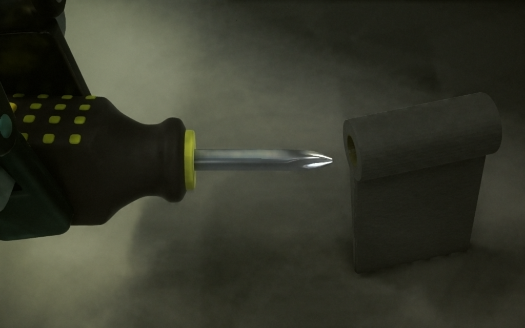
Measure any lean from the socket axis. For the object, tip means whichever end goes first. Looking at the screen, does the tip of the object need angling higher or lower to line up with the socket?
Higher
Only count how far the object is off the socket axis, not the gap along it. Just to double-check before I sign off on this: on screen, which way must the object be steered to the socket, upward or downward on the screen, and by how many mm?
Upward, 1.7 mm
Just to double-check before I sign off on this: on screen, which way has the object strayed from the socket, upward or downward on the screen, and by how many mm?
Downward, 1.7 mm
